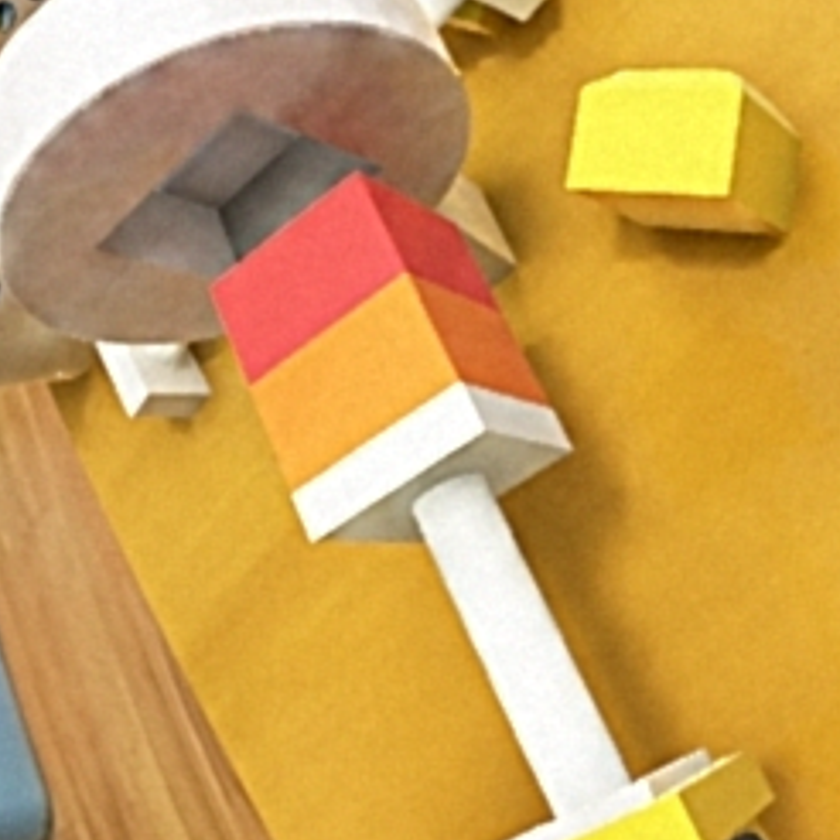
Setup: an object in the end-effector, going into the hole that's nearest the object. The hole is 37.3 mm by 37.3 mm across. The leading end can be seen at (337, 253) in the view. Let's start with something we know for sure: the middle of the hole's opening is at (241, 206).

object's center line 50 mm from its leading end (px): (458, 515)
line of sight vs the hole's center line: 55 degrees
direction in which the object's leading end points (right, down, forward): [-0.43, -0.87, 0.26]
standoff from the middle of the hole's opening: 14.8 mm
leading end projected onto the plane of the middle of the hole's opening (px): (309, 186)
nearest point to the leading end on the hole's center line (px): (267, 274)

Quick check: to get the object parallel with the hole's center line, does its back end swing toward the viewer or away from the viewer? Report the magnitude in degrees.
toward, 2 degrees

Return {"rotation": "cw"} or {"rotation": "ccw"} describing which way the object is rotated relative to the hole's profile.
{"rotation": "cw"}

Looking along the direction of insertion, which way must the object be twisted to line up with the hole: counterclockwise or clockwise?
counterclockwise

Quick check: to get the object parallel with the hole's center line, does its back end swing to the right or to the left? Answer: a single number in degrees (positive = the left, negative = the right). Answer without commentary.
2

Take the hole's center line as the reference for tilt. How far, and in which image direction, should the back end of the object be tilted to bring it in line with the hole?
2° to the left

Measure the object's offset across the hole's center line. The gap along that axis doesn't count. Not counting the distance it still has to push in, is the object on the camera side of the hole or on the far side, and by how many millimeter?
On the far side, 2.3 mm.

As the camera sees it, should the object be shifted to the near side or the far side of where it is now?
the near side
